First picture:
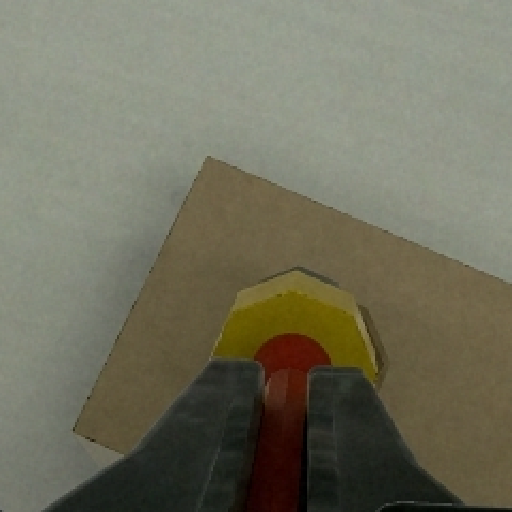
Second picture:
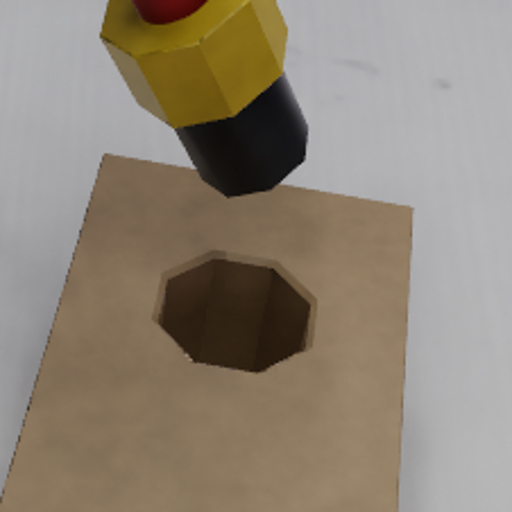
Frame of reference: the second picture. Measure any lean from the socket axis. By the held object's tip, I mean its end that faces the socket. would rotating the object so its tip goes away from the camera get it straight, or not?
no
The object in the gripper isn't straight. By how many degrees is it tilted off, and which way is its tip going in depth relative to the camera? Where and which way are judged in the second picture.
8.1°, tip away from the camera
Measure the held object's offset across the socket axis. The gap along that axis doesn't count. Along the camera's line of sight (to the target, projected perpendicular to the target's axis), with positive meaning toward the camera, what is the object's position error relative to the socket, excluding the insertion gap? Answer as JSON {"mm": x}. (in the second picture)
{"mm": -3.4}
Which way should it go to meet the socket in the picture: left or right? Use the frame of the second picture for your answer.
Right
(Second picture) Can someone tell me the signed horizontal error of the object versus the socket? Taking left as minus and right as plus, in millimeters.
-1.2 mm
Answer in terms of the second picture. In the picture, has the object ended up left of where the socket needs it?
Yes
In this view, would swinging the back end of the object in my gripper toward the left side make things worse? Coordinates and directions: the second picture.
Yes
